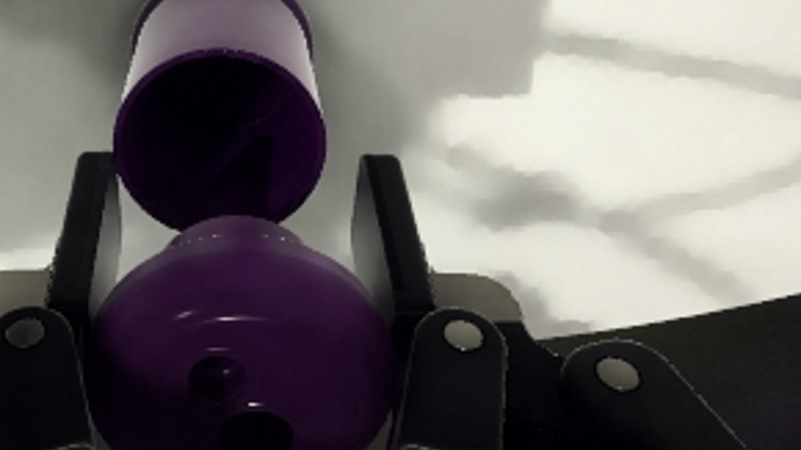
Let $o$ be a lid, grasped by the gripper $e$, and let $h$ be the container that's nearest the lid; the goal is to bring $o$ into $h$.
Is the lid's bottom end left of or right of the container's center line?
right
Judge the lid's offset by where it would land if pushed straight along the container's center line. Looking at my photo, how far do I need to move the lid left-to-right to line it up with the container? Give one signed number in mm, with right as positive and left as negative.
-3.2 mm
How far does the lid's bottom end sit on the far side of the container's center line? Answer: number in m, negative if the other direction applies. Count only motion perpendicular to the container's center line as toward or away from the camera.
+0.0095
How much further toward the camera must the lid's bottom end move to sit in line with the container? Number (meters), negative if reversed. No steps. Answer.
+0.0095
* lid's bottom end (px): (235,287)
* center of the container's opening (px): (219,150)
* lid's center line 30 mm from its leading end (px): (240,415)
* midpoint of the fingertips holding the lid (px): (236,190)
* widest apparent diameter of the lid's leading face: 169 px
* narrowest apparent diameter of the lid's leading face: 135 px
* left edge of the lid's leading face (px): (151,287)
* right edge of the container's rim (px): (319,151)
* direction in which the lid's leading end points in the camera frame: [0.00, -0.53, 0.85]
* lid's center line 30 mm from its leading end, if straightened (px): (236,414)
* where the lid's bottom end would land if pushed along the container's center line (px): (235,191)
